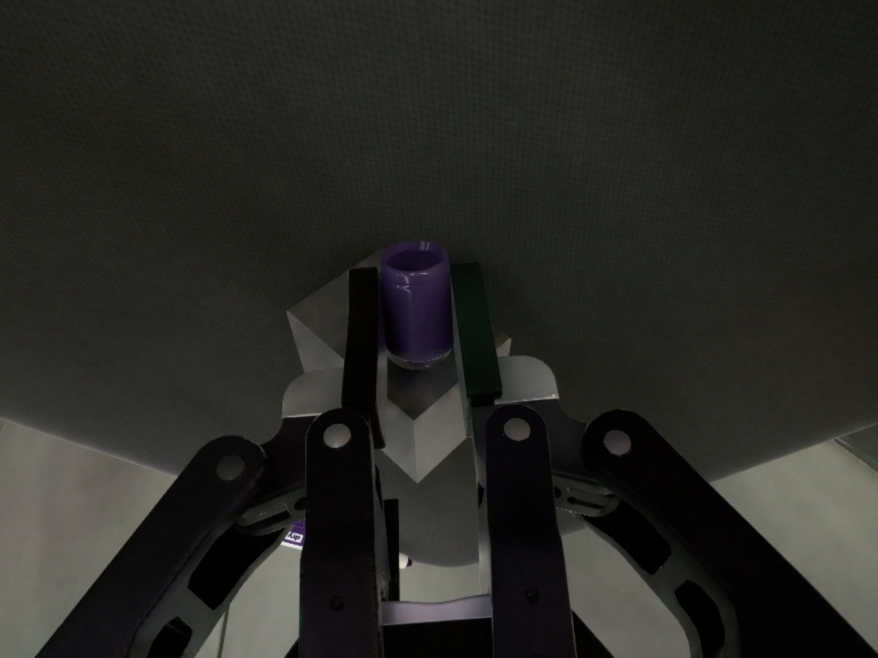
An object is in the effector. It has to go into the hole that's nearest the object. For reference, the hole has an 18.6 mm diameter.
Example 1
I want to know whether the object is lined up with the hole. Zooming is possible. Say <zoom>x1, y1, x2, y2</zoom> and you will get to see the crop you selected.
<zoom>290, 230, 530, 470</zoom>
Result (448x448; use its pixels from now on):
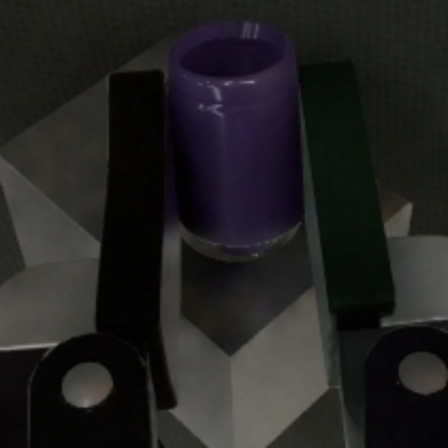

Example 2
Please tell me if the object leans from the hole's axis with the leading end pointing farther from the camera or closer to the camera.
Closer

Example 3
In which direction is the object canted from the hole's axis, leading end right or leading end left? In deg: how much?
Right, 2 deg

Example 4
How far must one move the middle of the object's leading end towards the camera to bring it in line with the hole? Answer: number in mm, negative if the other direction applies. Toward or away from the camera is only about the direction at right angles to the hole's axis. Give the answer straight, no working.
-7.5

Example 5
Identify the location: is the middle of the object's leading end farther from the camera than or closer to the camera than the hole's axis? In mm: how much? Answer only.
Closer, 7.5 mm

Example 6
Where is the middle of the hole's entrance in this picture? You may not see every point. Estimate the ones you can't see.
[237, 209]

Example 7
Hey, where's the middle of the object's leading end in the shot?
[244, 236]

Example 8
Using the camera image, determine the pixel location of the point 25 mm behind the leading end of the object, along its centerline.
[232, 81]

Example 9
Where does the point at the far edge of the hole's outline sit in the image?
[236, 161]

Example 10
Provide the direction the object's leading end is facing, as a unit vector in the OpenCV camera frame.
[0.04, 0.80, 0.59]

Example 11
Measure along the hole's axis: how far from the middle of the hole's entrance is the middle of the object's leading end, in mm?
3.5 mm

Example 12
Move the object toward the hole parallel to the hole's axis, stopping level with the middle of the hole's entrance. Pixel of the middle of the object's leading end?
[244, 251]

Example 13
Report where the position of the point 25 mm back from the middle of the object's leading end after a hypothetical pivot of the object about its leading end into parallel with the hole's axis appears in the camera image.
[240, 113]
